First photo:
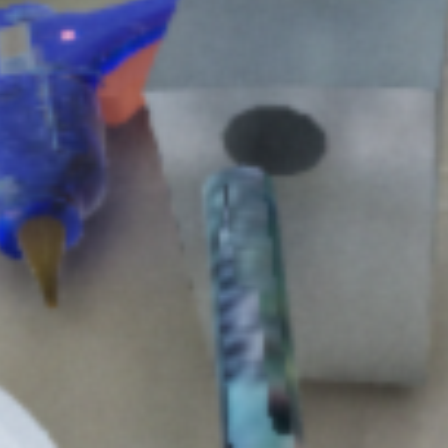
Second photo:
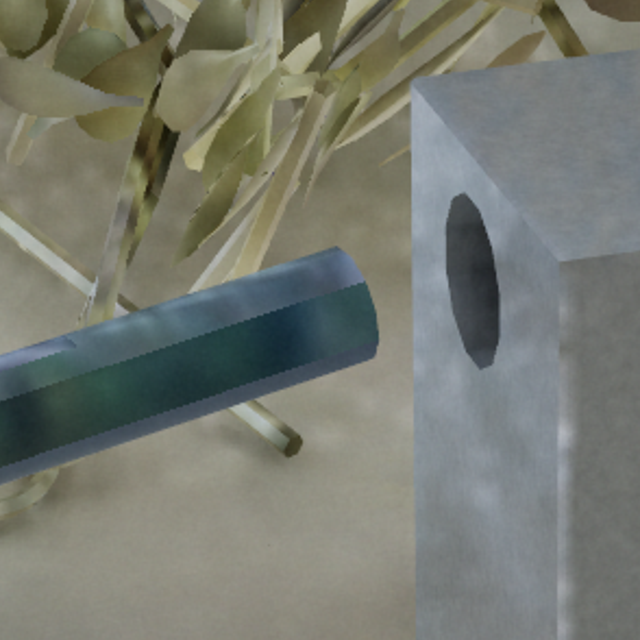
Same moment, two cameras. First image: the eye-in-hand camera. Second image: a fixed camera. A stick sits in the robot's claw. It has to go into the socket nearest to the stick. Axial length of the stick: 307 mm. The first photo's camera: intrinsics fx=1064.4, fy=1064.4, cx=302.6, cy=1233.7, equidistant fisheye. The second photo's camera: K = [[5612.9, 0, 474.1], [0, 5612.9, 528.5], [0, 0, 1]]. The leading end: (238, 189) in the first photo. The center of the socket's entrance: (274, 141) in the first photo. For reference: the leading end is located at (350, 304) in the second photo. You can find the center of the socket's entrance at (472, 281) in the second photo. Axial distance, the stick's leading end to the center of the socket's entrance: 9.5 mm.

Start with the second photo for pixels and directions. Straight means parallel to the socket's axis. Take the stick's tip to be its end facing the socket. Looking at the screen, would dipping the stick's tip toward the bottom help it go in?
Yes
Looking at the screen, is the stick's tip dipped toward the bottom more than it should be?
No
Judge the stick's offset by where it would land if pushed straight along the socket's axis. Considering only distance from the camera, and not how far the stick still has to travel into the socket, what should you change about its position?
Move it closer to the camera
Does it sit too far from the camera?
Yes.
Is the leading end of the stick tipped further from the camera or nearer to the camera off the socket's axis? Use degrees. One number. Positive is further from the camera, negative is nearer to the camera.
+7
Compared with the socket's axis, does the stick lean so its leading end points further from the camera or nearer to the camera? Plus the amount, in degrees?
7° further
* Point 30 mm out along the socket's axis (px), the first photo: (247, 261)
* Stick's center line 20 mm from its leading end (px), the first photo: (247, 279)
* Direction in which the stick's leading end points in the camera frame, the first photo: [-0.08, -0.98, -0.18]
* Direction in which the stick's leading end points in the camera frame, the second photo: [0.87, -0.31, 0.38]
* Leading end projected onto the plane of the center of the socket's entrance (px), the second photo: (457, 289)
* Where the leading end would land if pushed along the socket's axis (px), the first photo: (247, 154)
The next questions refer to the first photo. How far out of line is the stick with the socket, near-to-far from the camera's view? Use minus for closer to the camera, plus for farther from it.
+4 mm
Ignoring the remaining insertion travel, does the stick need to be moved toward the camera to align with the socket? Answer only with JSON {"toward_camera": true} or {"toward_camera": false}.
{"toward_camera": true}
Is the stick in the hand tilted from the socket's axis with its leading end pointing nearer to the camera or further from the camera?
Nearer
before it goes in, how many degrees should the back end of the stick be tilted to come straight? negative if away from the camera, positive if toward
+3°
